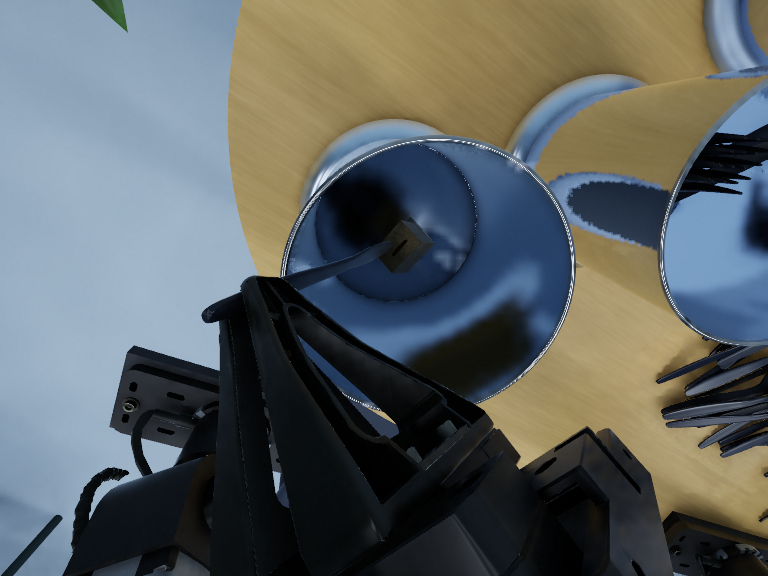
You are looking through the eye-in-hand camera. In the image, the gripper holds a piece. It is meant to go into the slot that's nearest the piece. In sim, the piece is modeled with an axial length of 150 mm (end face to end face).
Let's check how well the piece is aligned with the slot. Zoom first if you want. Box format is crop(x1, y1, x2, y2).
crop(330, 190, 430, 290)
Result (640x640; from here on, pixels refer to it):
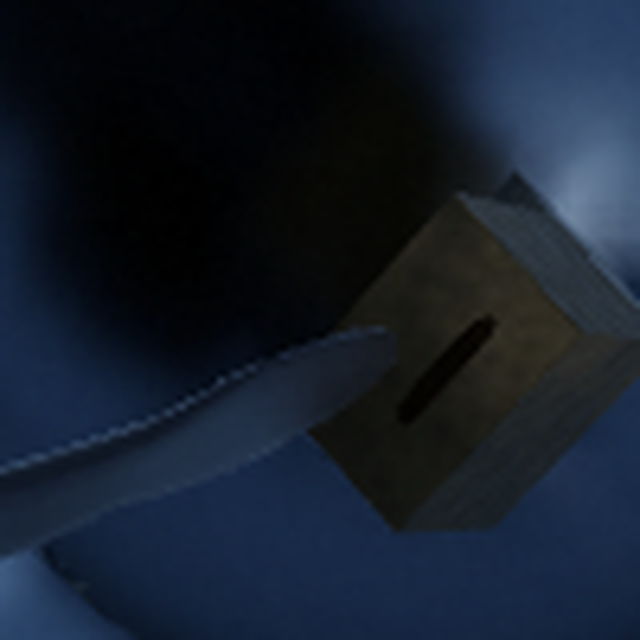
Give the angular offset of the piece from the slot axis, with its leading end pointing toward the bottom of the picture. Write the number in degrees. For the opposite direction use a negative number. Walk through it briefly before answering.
Leading end at [379, 368]
50 mm back along its center line: [176, 440]
If it were straight, that would be at [99, 348]
The difference has a component of 85.8 px toward the bottom of the picture
At about 12.86 px/mm, that's 85.8 / 12.86 = 6.7 mm
Its back end leans asin(6.7 / 50) = 8° that way, so its leading end points toward the top of the picture
Final answer: -8
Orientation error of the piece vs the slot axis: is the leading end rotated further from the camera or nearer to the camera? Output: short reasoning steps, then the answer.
Leading end at [379, 368]
50 mm back along its center line: [176, 440]
If it were straight, that would be at [99, 348]
The difference has a component of 77.0 px nearer to the camera
At about 10.96 px/mm, that's 77.0 / 10.96 = 7.0 mm
Its back end leans asin(7.0 / 50) = 8° that way, so its leading end points further from the camera
Final answer: further
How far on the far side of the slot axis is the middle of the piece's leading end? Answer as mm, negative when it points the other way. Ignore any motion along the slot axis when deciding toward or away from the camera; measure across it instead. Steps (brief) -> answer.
Leading end at [379, 368], slot at [444, 368]
Gap along the axis ≈ 11.6 mm
Pushed straight in, it lands at [430, 372]
Its miss has a component of 14.3 px further from the camera
Scale that way ≈ 9.07 px/mm
Offset = 14.3 / 9.07 = 1.6 mm
Final answer: +1.6
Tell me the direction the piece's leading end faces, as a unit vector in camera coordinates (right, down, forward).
[0.33, -0.21, 0.92]
